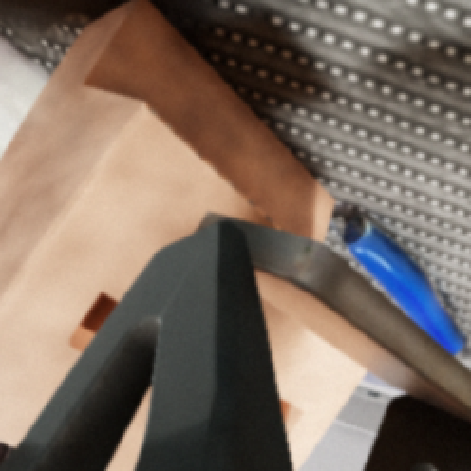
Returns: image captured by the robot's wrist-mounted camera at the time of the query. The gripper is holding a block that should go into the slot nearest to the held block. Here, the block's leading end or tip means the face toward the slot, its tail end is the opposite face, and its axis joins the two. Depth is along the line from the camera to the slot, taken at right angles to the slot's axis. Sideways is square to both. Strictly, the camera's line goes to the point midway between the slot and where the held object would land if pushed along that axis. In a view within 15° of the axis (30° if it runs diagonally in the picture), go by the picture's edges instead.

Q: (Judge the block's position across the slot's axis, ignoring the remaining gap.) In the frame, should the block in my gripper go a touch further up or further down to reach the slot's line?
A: down

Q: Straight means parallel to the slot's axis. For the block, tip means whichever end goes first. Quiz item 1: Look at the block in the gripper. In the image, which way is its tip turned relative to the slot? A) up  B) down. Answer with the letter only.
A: B

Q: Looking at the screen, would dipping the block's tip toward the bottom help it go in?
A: No

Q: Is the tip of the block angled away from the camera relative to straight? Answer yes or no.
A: yes
